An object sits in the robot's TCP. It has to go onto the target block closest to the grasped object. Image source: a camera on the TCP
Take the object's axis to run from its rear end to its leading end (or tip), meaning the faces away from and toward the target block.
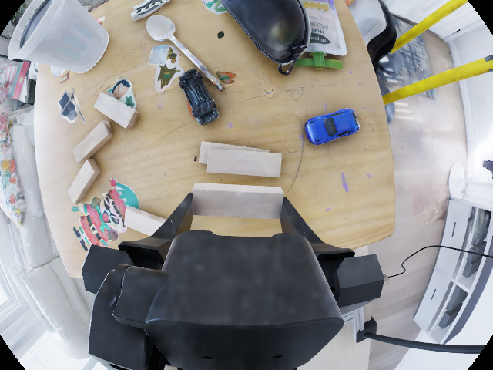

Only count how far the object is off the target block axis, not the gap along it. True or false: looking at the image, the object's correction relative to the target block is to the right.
True

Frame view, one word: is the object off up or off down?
down

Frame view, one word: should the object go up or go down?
up

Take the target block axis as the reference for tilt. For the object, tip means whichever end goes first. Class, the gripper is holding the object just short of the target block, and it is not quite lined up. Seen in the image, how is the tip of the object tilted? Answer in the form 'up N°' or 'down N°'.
up 15°

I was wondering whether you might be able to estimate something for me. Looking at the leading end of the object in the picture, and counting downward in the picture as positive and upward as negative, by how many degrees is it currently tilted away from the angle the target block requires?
-15°
